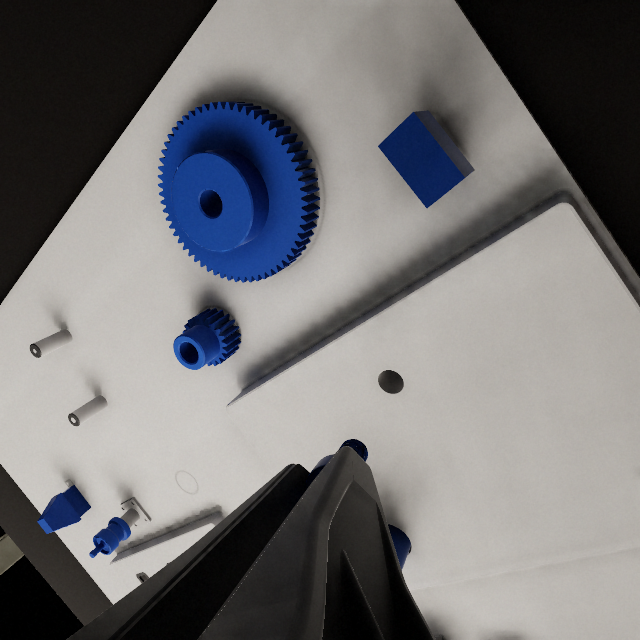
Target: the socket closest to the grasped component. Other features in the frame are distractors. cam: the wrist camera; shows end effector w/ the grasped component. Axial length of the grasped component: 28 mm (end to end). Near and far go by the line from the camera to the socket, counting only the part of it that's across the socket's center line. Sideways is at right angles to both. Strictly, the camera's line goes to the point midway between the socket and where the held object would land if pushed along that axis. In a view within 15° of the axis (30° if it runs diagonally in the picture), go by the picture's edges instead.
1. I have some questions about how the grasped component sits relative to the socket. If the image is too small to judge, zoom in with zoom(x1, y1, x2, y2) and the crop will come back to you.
zoom(290, 320, 460, 490)
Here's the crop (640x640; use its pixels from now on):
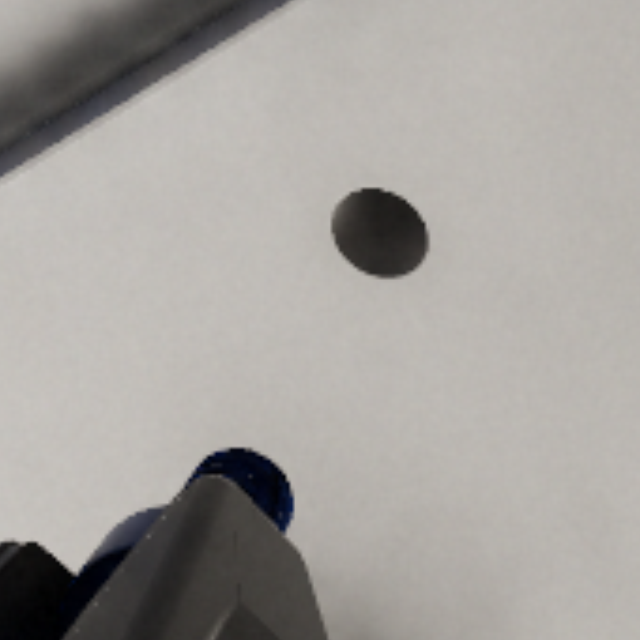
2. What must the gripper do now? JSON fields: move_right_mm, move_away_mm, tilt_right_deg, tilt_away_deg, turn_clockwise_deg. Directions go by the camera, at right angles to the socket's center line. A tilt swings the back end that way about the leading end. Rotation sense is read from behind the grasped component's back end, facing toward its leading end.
{"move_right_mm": -1.8, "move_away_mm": -2.9, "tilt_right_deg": 0, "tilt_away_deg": 22, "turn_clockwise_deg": 0}
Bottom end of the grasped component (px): (240, 499)
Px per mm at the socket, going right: 11.2
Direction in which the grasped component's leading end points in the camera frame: [0.25, -0.07, 0.96]
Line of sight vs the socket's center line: 34 degrees
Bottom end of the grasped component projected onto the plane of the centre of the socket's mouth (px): (381, 266)
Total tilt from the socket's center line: 22 degrees
